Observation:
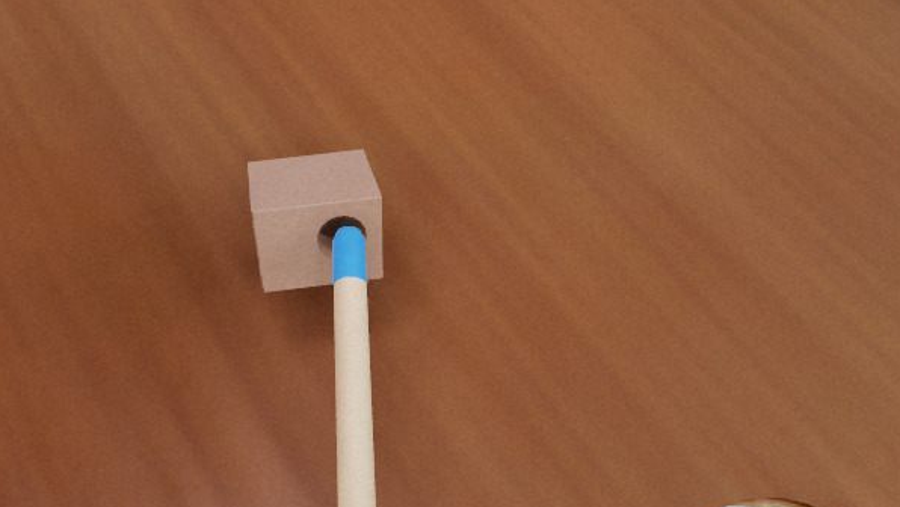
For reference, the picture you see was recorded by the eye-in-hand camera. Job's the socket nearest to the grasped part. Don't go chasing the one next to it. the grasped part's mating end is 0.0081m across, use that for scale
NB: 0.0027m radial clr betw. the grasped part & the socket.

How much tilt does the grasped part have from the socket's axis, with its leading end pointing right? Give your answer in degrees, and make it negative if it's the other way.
11.7
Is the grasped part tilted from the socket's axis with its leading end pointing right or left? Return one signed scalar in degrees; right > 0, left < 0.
11.7
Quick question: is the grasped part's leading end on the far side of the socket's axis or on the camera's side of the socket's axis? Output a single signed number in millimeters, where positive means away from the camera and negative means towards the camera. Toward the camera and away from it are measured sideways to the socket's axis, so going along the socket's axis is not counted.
-9
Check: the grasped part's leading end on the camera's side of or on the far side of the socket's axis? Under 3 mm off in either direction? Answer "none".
camera's side
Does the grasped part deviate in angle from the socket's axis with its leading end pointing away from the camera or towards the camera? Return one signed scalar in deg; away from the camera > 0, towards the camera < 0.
-25.5
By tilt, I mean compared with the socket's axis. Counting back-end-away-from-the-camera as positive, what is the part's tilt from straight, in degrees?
25.5 degrees
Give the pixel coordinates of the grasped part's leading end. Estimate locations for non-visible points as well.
[348, 232]
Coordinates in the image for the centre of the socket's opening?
[342, 238]
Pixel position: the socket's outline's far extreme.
[347, 259]
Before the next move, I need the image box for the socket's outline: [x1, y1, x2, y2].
[317, 216, 366, 260]
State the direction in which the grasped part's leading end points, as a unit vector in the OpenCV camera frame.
[0.00, -0.91, 0.41]
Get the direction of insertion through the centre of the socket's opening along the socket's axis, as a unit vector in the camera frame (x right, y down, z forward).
[-0.10, -0.62, 0.78]
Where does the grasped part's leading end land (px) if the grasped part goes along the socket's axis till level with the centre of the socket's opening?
[340, 206]
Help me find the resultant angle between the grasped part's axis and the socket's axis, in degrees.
27.9°
